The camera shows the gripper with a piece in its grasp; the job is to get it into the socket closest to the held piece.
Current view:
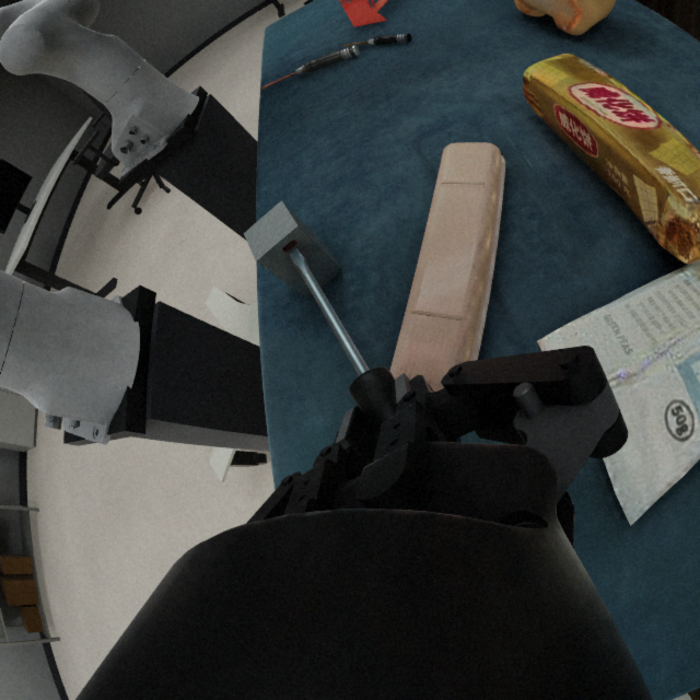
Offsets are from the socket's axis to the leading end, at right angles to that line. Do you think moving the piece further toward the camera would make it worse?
No
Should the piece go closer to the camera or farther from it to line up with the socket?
Closer
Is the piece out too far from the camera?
Yes
